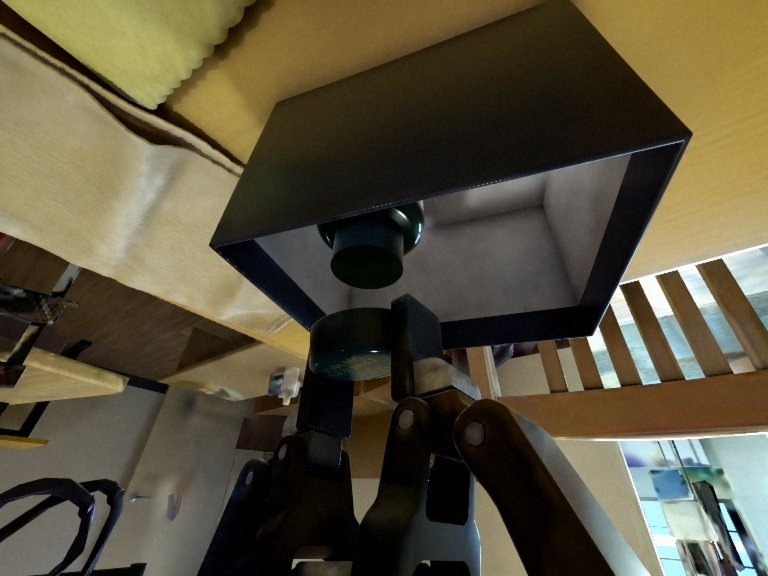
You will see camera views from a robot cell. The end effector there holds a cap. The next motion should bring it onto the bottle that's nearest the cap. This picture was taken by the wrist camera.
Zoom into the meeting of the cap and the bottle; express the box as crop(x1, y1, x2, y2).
crop(240, 220, 430, 410)
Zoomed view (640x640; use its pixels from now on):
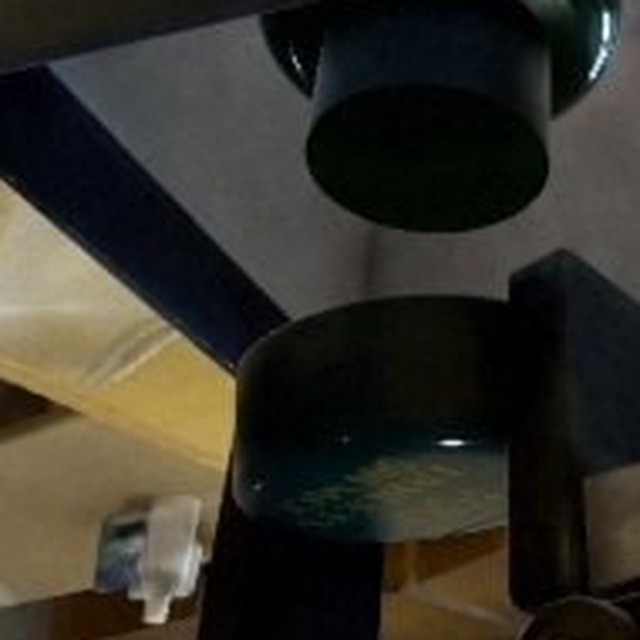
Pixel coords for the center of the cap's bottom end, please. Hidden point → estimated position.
(408, 366)
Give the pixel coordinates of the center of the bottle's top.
(427, 165)
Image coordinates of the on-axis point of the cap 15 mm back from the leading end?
(418, 494)
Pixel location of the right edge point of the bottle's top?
(549, 176)
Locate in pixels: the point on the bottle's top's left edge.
(303, 155)
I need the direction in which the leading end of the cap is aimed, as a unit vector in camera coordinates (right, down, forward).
[-0.11, -0.86, 0.49]
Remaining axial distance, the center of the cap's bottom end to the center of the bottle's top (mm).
25 mm
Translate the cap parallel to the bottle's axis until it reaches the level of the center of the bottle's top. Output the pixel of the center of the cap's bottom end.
(423, 190)
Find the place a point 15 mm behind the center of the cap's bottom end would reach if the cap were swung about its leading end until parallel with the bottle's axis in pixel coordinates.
(398, 491)
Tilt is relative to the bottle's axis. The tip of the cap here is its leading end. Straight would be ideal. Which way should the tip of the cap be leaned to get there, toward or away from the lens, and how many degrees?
Away from the lens, 4°
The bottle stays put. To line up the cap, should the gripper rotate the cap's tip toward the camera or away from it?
Rotate the tip 4° away from the camera.
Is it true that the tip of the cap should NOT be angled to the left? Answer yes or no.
yes
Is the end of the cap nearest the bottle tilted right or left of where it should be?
left
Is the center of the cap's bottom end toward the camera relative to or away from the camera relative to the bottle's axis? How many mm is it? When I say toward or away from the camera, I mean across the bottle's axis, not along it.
Away, 5 mm
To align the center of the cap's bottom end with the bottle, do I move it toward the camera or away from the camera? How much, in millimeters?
Toward, 5 mm
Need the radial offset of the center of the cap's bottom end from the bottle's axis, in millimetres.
5 mm
